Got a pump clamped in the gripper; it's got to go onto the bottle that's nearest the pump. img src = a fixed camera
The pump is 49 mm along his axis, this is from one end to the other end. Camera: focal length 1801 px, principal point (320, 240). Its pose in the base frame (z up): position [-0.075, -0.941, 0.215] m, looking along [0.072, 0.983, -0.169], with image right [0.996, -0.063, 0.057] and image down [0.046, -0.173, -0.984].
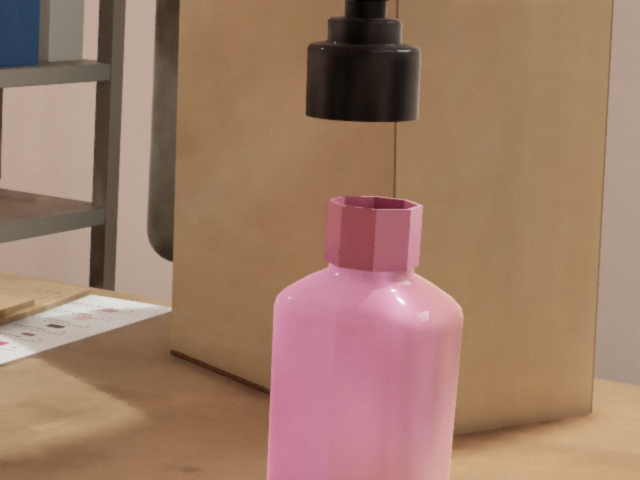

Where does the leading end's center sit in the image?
(361, 116)
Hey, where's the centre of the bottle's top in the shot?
(375, 202)
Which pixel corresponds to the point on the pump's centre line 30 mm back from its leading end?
(365, 19)
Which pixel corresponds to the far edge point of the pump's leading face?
(362, 110)
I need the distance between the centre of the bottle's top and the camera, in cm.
56.4 cm
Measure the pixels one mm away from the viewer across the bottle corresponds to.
0.5
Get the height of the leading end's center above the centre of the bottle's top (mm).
27 mm
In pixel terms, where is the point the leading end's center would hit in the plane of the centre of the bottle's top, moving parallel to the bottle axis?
(356, 200)
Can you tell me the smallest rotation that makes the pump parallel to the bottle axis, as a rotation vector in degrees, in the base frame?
[0, 1, 0]
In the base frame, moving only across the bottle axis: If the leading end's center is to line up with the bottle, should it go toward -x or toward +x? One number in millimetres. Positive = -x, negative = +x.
-6
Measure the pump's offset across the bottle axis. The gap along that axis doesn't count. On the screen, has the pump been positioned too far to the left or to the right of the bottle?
It has been positioned too far to the left.
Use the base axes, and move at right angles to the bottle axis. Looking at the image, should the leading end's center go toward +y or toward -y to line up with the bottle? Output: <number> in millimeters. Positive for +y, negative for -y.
-3
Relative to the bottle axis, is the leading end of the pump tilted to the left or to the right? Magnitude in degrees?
Right, 1.5 deg
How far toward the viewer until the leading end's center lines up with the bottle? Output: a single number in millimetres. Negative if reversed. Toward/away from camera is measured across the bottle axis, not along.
3
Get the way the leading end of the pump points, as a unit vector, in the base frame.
[0.03, -0.01, -1.00]
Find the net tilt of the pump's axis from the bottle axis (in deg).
1.5 deg
